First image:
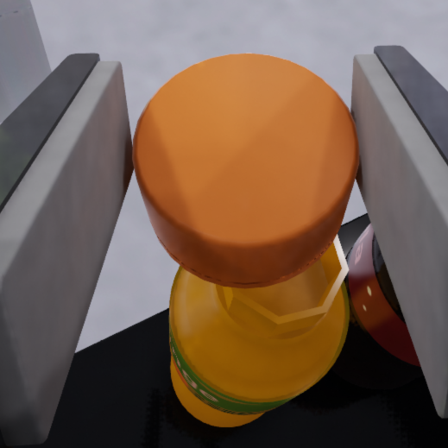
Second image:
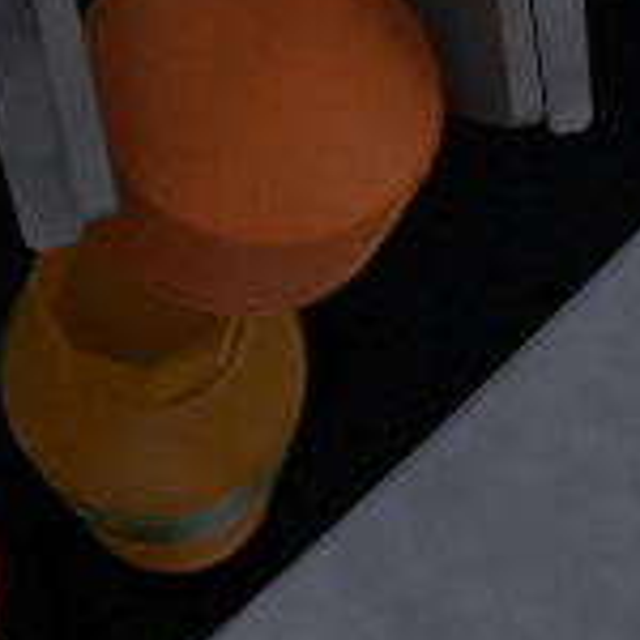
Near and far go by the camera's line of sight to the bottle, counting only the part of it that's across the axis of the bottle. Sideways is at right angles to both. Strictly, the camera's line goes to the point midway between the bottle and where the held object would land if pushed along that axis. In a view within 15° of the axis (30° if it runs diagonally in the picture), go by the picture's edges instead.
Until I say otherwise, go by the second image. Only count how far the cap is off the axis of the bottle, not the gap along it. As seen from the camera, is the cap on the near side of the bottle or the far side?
far
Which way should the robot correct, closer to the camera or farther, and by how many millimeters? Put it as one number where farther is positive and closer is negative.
-0.6 mm
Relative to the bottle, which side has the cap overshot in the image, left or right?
Right
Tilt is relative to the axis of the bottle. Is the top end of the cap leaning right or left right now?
Right
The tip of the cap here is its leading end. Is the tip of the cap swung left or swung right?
It's swung left.
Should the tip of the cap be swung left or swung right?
It should be swung right.
